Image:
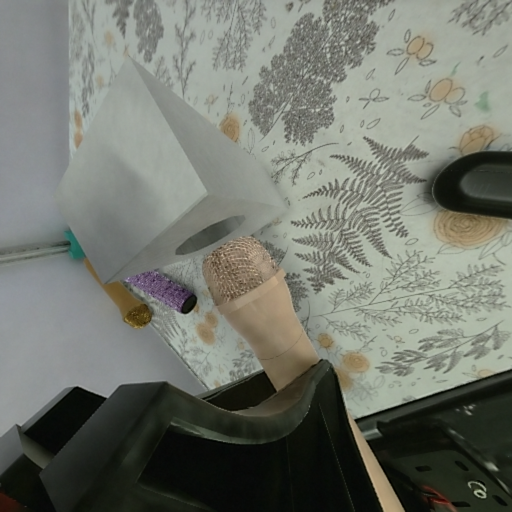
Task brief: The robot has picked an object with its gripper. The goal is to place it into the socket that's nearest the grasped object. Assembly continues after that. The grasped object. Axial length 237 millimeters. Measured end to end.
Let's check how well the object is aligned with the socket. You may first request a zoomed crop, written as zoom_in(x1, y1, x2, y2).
zoom_in(80, 60, 390, 370)
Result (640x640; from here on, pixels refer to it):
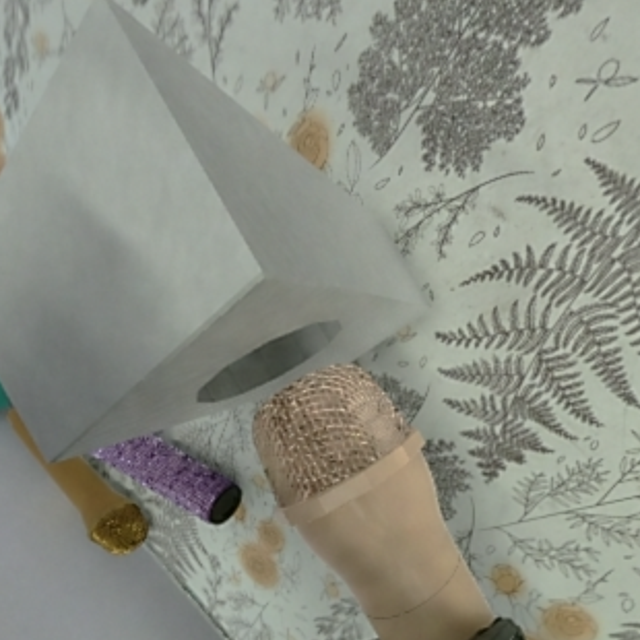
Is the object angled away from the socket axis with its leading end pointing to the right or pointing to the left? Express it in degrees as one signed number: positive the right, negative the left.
0.3
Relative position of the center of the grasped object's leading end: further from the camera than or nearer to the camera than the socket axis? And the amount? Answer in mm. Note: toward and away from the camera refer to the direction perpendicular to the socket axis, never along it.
Hard to tell from this view: probably between 10 mm nearer and 3 mm further. I'd look again from closer, or from another side.
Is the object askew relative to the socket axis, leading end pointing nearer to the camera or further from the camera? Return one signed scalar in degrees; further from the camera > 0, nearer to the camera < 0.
-0.5
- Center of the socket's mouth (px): (273, 363)
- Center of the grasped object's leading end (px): (297, 379)
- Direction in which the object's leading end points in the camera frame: [-0.50, -0.87, -0.01]
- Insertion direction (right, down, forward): [-0.50, -0.87, 0.00]
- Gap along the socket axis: 9 mm
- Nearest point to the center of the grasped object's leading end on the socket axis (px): (287, 387)
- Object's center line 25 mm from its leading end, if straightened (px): (336, 448)
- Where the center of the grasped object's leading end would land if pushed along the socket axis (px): (283, 355)
